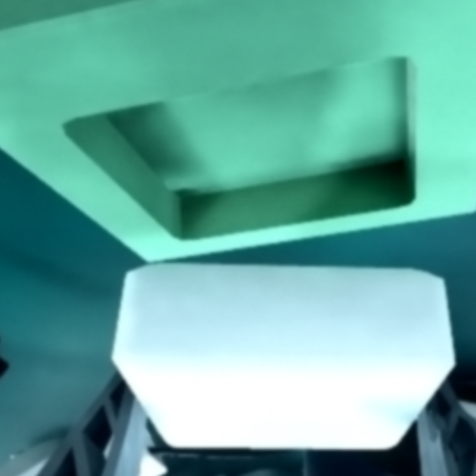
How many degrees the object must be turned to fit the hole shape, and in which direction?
14° counterclockwise

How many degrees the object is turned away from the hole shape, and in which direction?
14° clockwise

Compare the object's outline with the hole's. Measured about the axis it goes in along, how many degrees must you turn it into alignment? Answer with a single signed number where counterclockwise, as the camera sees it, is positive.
+14 degrees

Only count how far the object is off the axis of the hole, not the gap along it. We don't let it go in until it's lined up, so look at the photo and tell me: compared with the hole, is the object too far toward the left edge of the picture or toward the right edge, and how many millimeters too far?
Toward the right edge, 1.2 mm

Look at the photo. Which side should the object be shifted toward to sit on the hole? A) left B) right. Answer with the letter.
A

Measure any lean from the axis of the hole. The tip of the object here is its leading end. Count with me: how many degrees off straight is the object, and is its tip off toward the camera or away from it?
12 degrees, away from the camera.

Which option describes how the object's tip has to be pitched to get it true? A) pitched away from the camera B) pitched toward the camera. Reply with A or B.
B

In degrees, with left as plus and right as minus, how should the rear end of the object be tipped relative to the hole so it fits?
-5°

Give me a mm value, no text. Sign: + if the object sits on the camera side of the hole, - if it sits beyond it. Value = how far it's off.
-15.3

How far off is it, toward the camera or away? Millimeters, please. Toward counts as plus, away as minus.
-15.3 mm
